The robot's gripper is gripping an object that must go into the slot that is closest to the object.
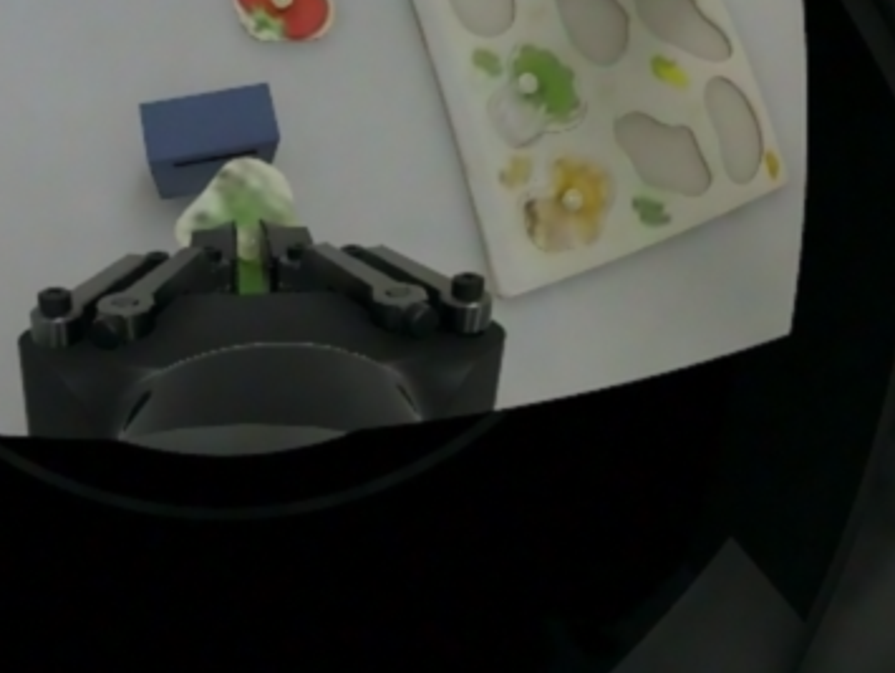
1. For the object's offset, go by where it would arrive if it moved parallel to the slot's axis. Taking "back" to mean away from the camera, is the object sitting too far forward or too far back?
too far forward
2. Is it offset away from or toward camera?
Toward
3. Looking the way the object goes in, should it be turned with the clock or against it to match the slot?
With it
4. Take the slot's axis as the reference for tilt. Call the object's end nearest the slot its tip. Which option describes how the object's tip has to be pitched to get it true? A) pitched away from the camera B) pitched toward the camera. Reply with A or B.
B
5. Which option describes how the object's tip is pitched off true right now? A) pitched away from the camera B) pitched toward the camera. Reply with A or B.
A
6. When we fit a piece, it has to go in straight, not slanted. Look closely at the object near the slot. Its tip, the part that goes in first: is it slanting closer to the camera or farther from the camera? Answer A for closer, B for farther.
B
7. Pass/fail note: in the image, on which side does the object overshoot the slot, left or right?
Right
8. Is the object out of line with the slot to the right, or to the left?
right
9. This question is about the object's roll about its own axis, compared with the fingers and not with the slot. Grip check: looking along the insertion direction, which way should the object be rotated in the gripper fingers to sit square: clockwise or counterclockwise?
Clockwise
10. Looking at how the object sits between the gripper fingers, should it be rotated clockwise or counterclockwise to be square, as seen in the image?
Clockwise
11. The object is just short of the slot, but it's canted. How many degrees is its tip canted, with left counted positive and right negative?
-4°
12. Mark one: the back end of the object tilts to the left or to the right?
left
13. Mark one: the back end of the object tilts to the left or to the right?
left
